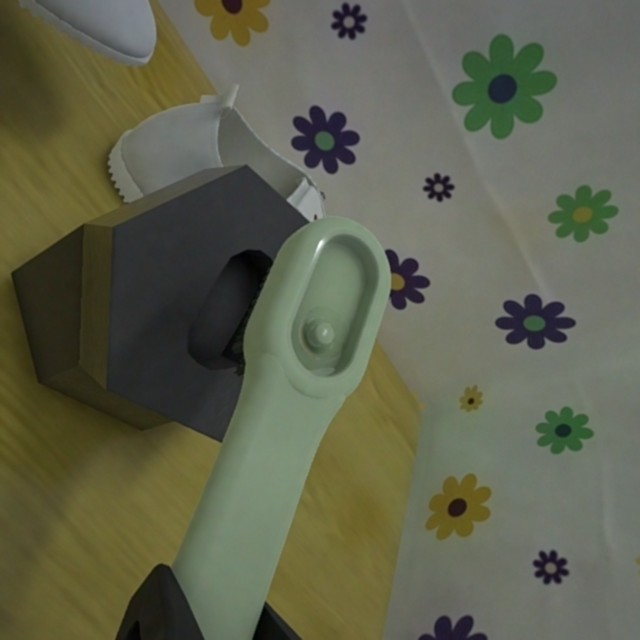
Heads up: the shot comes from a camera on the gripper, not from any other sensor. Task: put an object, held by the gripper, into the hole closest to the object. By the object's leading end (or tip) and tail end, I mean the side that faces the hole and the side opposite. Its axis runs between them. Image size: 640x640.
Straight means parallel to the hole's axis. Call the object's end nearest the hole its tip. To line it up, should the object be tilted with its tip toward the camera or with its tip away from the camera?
Tilt it 11° with its tip toward the camera.
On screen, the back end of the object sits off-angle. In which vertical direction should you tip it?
Down
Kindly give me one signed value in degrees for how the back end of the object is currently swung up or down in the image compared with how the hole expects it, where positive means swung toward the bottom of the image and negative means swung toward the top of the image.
-19°
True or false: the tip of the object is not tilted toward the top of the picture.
True
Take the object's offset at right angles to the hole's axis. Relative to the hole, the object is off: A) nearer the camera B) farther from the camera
A
